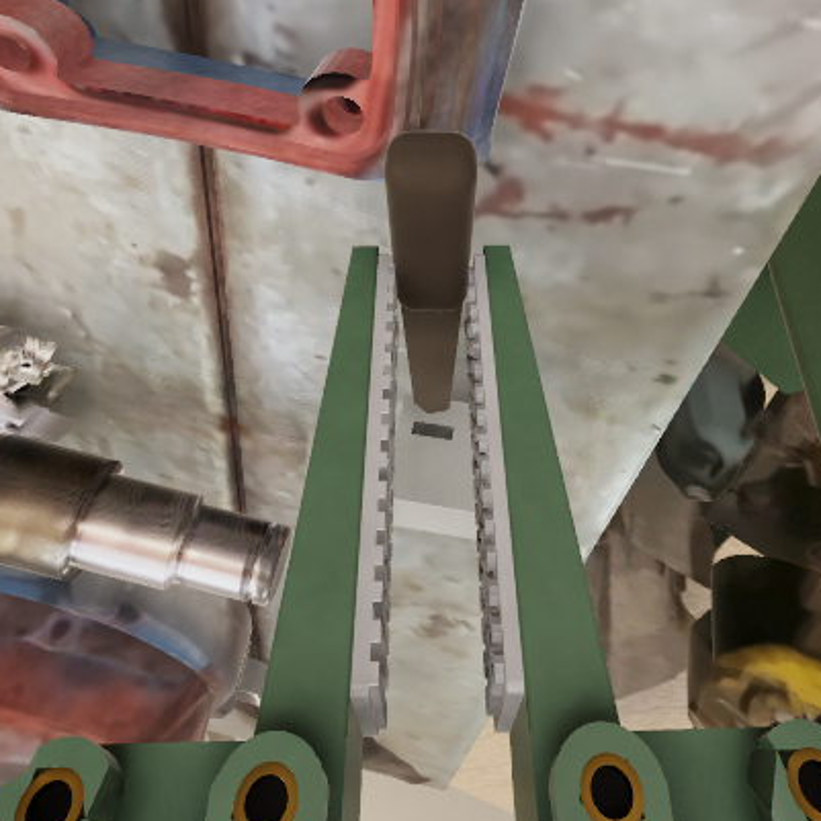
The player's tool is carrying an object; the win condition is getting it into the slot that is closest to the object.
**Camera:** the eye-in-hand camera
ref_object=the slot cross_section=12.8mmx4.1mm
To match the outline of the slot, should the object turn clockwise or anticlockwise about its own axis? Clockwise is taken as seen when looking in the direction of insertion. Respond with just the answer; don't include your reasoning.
Clockwise
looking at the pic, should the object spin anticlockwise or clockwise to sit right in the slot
clockwise
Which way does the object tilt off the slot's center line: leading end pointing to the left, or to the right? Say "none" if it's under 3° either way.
none
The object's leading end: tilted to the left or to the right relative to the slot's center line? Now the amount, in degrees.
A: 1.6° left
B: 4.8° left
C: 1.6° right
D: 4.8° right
A
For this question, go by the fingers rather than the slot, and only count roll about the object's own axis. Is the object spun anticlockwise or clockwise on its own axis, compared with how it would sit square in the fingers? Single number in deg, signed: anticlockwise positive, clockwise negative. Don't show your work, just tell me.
-1.5
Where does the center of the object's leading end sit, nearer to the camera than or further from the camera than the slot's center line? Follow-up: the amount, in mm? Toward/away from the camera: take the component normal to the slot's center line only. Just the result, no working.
Further, 0.4 mm
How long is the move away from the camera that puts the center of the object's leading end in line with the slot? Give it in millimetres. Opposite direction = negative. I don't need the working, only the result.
-0.4
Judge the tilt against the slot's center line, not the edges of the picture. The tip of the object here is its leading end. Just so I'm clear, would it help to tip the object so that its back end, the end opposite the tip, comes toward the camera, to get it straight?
No
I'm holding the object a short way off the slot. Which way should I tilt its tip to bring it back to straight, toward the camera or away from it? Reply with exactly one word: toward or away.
toward
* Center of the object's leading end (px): (431, 411)
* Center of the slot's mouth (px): (432, 430)
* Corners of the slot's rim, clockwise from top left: (413, 420), (454, 427), (452, 440), (411, 433)
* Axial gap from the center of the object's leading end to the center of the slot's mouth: 14.2 mm
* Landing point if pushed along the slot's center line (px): (432, 429)
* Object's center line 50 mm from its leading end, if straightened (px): (423, 329)
